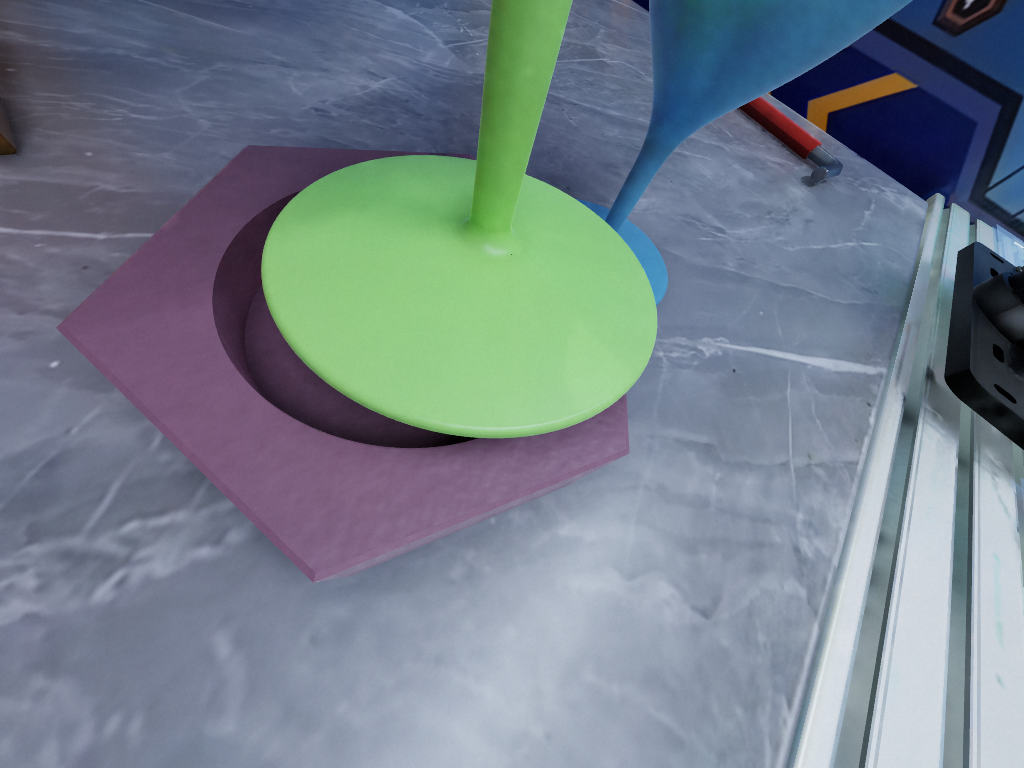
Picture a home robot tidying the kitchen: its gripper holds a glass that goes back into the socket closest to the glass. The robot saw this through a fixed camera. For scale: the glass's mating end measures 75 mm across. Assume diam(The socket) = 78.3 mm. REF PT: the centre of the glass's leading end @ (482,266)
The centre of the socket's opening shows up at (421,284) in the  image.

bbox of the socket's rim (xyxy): [212, 176, 577, 448]
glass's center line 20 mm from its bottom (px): (502,160)
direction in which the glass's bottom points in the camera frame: [-0.22, 0.51, 0.83]
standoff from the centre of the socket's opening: 12.4 mm
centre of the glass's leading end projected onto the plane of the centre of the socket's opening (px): (473,306)

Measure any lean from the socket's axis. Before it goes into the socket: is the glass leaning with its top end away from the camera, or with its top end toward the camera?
away

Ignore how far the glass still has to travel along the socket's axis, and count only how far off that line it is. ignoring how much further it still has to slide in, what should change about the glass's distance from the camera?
make it farther

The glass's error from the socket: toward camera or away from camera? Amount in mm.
Toward camera, 3.9 mm.

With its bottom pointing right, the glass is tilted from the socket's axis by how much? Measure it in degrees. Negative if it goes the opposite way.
1.6

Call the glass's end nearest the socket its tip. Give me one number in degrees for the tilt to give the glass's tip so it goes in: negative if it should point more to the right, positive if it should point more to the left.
+1.6°
